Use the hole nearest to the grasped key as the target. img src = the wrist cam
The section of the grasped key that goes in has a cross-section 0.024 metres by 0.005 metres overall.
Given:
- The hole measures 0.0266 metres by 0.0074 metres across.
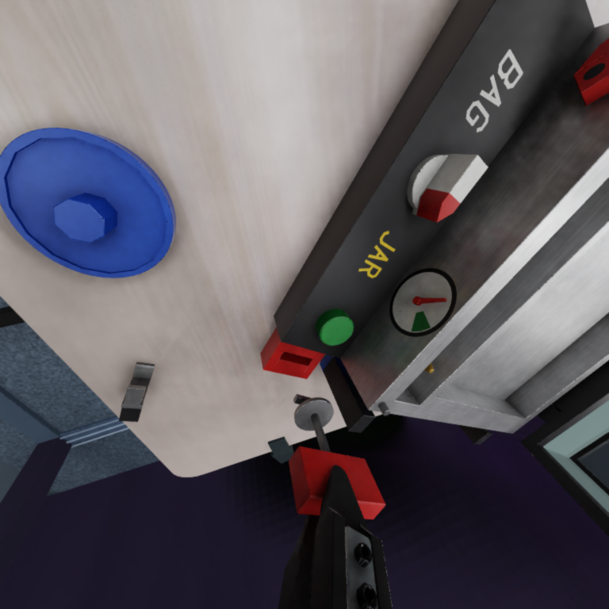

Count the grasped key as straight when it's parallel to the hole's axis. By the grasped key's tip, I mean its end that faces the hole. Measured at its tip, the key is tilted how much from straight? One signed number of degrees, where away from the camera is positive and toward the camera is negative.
+9.5°
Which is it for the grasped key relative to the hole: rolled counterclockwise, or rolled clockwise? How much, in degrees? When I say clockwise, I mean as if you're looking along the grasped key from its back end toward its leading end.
0.7 deg clockwise
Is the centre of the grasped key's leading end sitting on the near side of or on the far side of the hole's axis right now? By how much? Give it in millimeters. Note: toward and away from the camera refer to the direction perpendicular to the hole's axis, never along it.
6.1 mm to the far side
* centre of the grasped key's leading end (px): x=309, y=399
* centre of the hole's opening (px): x=296, y=359
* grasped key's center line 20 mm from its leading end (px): x=316, y=422
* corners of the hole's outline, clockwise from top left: x=284, y=351, x=312, y=359, x=308, y=366, x=279, y=359
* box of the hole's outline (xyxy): [279, 351, 312, 366]
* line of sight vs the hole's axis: 46.6 deg
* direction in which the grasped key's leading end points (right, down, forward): [-0.22, -0.38, 0.90]
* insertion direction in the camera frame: [-0.26, -0.52, 0.81]
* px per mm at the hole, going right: 1.3
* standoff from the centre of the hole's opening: 33.6 mm
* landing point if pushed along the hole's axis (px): x=297, y=364
